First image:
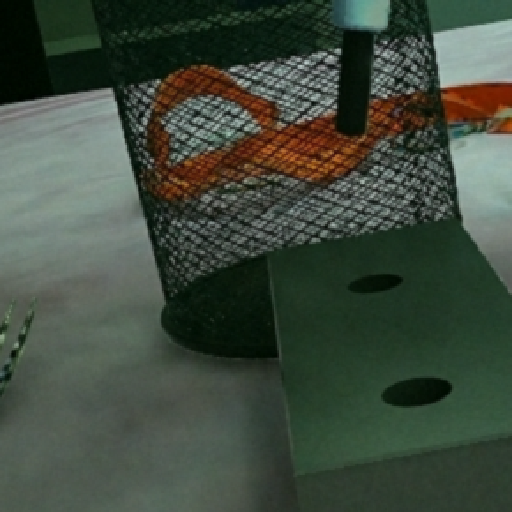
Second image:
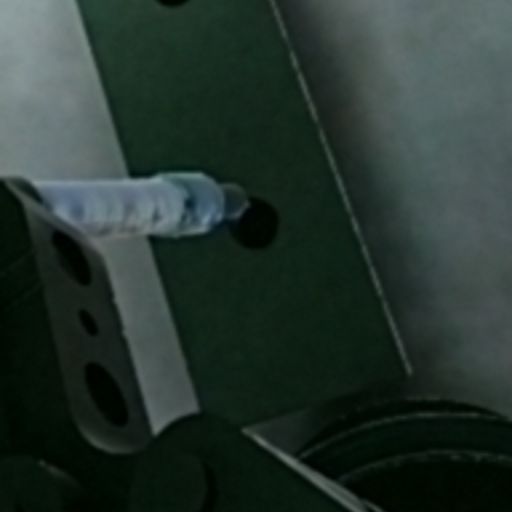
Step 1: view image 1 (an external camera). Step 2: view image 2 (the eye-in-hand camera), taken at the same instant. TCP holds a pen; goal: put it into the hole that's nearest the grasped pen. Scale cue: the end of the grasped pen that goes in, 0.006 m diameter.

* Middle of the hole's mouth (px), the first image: (374, 283)
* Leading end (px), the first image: (350, 135)
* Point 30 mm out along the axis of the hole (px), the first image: (351, 131)
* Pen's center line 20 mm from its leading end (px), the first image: (359, 23)
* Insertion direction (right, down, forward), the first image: [0.15, 0.92, 0.35]
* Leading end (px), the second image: (234, 200)
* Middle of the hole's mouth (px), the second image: (253, 222)
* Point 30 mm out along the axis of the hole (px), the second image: (236, 213)
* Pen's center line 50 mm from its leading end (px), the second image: (132, 207)
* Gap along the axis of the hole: 29.8 mm
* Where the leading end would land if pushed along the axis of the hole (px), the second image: (250, 210)
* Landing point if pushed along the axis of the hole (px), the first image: (374, 287)

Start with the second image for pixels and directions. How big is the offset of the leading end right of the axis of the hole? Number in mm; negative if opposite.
-0.4

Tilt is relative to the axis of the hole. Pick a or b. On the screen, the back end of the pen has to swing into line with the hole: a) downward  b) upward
b

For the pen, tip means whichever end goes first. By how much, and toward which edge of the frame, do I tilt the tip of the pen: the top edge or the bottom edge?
5° toward the bottom edge

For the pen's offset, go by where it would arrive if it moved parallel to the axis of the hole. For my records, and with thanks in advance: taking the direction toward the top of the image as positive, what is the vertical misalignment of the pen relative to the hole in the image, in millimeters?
+2.4 mm

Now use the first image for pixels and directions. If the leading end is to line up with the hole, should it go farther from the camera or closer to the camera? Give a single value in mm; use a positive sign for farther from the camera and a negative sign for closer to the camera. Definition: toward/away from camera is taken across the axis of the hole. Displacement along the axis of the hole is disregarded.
2.5

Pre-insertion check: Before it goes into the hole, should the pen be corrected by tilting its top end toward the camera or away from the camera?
Its top end should be tilted 2° toward the camera.

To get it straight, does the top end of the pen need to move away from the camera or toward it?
Toward
